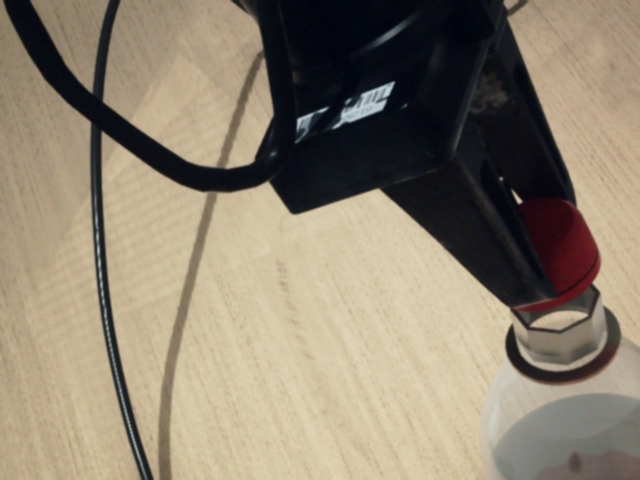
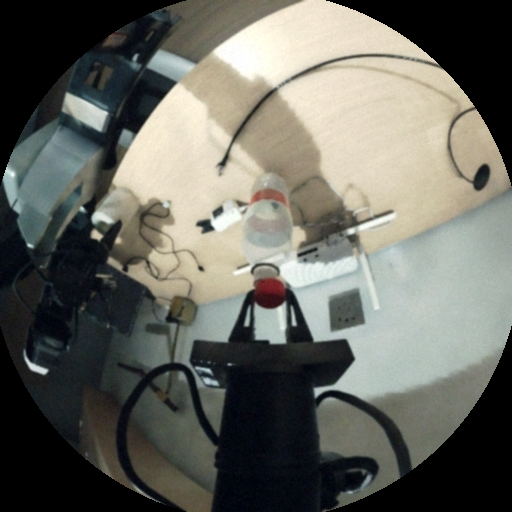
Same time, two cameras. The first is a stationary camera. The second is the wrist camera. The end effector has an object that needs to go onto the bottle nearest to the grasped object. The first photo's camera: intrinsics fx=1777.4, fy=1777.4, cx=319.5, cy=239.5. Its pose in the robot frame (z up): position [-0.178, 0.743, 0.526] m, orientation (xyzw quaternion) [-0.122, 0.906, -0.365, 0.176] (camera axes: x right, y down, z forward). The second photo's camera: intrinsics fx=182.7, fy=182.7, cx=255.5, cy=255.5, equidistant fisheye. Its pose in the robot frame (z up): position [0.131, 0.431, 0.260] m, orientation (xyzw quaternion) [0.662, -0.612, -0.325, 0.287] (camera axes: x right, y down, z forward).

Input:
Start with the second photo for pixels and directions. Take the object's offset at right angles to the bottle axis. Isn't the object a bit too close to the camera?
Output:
Yes
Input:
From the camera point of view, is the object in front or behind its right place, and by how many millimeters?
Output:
In front, 2.1 mm
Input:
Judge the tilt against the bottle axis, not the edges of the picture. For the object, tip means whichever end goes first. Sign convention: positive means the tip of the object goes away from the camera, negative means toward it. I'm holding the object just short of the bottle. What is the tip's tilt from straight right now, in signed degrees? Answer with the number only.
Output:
12
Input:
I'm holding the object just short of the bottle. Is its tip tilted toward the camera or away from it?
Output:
Away from the camera.
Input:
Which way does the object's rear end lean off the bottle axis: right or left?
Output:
right
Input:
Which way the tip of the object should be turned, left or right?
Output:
It should be turned to the right.
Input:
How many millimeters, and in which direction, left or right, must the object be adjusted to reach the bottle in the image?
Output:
5.5 mm, left
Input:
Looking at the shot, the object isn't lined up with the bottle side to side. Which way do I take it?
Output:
Left
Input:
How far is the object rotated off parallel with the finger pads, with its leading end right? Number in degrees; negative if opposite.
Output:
-1
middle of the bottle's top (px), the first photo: (554, 300)
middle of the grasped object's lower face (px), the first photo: (548, 273)
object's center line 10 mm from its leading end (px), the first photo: (537, 247)
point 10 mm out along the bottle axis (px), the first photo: (549, 276)
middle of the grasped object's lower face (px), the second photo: (269, 288)
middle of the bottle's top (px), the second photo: (264, 284)
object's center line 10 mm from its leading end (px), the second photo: (270, 295)
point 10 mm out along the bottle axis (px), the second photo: (264, 293)
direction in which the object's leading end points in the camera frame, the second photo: [0.03, -0.64, 0.77]
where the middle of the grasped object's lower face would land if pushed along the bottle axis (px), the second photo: (270, 283)
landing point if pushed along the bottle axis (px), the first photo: (551, 286)
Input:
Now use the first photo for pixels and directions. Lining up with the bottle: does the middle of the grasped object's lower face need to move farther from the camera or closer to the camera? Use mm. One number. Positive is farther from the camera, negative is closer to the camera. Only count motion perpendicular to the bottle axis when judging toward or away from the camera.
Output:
-5.9
